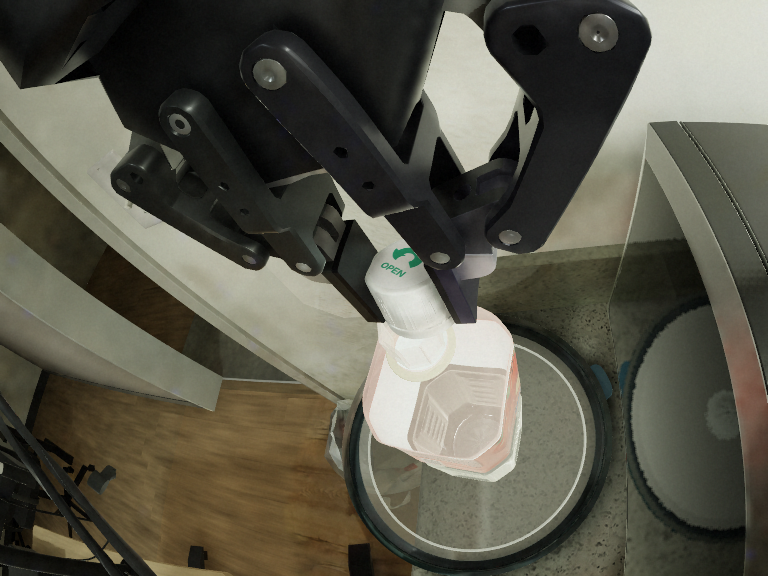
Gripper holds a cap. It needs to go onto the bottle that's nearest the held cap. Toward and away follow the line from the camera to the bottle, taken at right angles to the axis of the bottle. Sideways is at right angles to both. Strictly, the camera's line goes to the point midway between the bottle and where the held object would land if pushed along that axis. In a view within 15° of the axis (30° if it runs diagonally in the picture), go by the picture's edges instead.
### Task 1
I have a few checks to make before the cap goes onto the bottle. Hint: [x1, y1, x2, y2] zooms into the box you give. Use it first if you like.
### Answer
[310, 200, 520, 410]
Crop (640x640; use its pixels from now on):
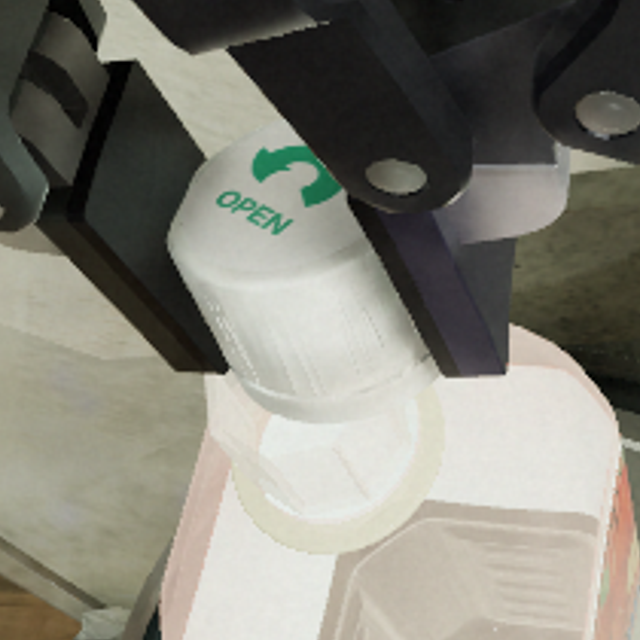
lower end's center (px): [352, 326]
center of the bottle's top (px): [290, 379]
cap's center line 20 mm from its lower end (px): [305, 208]
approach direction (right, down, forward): [0.34, 0.53, 0.78]
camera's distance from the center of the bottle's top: 14.6 cm
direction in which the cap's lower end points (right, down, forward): [0.34, 0.70, 0.63]
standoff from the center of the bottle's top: 7 mm
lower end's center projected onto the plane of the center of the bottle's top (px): [365, 351]

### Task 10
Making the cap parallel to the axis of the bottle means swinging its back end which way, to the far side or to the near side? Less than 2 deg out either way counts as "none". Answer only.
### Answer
near side
